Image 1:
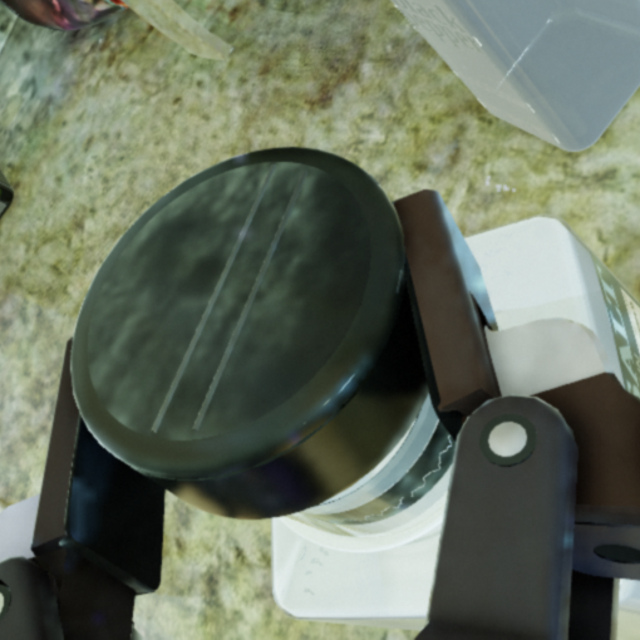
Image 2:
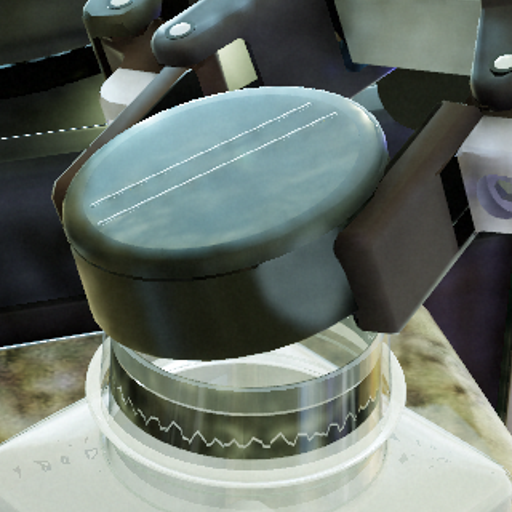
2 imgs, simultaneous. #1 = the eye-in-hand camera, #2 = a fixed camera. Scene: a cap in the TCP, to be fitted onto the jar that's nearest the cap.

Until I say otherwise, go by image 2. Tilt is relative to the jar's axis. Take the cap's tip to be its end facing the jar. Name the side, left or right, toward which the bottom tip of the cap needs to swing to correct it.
left

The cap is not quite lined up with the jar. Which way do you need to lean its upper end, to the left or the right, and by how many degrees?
To the right, 14°
